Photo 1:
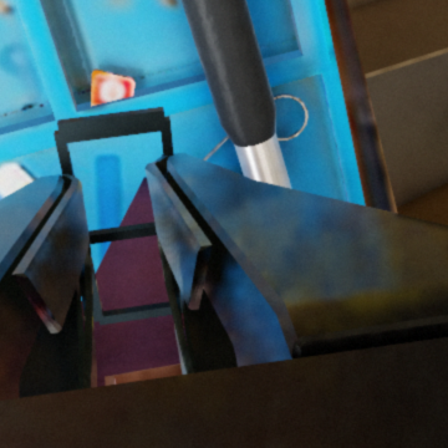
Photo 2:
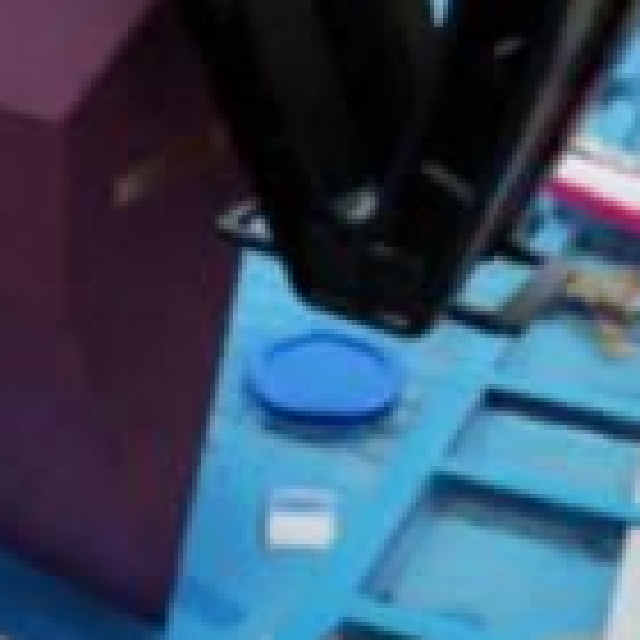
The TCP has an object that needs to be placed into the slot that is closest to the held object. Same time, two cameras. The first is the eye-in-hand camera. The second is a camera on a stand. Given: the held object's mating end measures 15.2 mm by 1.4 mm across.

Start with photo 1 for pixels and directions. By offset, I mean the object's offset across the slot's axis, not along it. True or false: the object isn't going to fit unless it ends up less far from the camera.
True
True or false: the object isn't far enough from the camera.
False
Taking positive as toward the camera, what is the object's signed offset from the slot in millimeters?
-4 mm
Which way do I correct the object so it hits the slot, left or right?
right
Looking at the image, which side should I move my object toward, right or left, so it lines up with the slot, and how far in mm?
Right, 3 mm
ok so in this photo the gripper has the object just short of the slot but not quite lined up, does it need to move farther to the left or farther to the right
farther to the right
